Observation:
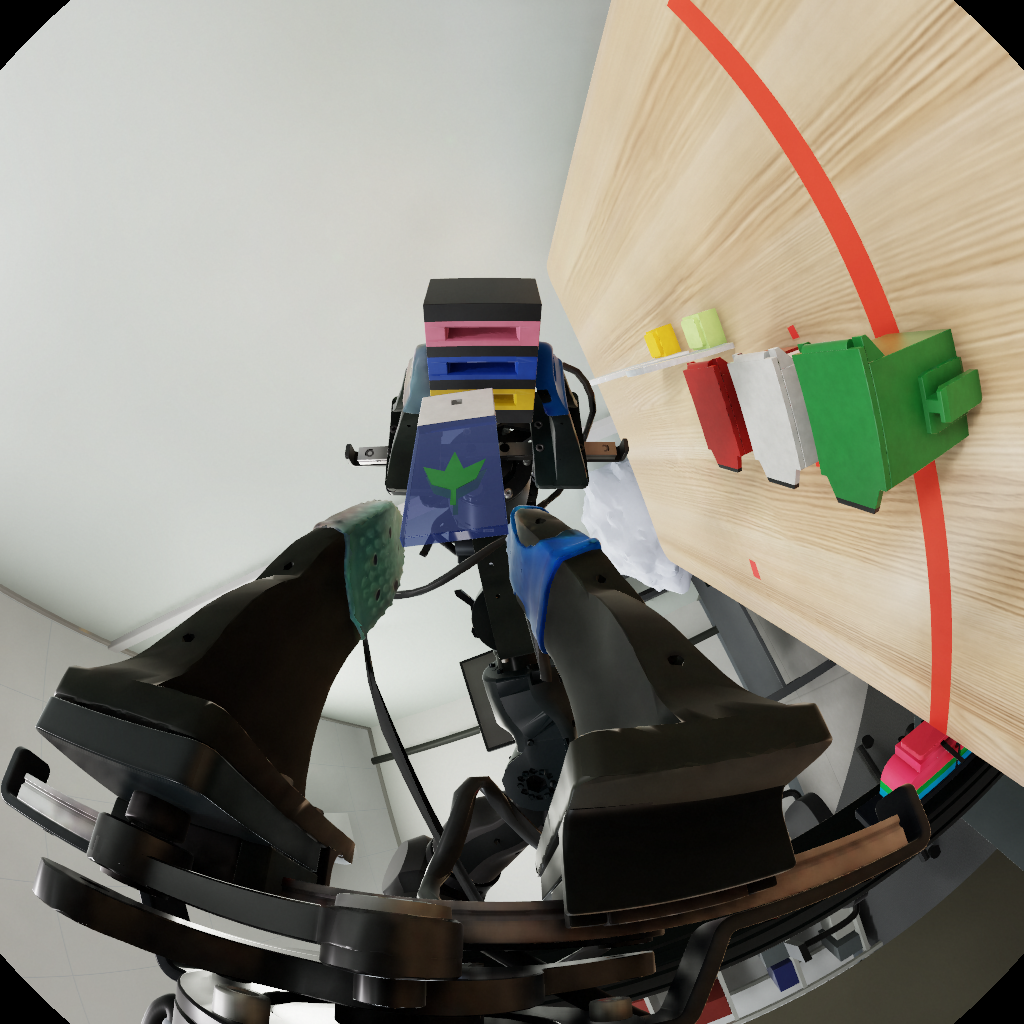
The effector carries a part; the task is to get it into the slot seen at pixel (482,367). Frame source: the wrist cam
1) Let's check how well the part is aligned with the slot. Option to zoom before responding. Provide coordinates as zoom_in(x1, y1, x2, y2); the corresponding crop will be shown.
zoom_in(290, 230, 690, 630)
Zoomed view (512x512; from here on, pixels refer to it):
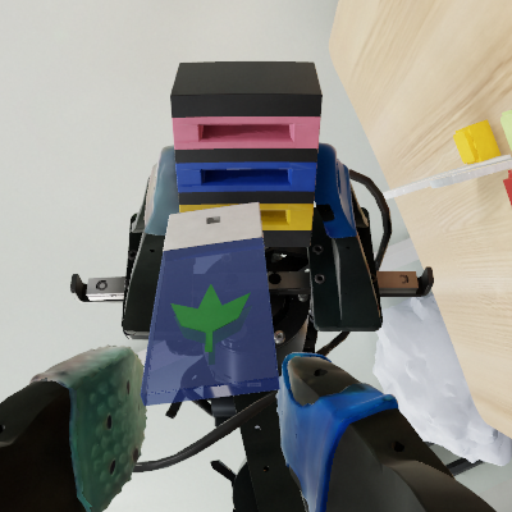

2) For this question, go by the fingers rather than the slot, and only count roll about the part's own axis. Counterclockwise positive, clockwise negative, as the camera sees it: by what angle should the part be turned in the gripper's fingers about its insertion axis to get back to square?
-7.3°

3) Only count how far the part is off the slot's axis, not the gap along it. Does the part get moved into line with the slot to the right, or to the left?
right

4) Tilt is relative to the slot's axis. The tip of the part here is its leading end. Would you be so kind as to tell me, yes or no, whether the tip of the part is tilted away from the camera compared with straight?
Yes

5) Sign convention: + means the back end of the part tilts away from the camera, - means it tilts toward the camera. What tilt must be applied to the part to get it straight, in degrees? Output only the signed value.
+10.3

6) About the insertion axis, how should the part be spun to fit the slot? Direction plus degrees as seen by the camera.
CW 7.1°

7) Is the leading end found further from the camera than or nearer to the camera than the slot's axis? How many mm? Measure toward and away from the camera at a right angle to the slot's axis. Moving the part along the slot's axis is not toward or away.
nearer, 0.1 mm

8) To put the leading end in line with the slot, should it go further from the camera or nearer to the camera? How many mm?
further, 0.1 mm

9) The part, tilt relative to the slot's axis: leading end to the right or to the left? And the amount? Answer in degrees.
left, 1.4°

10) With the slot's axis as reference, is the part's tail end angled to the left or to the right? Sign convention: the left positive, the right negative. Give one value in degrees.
-1.4

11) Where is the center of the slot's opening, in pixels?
(246, 176)

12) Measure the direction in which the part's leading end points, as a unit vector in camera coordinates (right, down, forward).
[-0.08, -0.64, 0.77]

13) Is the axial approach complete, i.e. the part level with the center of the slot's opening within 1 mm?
no

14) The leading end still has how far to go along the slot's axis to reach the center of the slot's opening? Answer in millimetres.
20.6 mm

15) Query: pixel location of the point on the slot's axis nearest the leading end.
(245, 214)

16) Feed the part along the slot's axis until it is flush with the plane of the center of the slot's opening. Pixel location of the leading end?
(218, 175)

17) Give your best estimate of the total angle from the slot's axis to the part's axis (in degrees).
10.4°
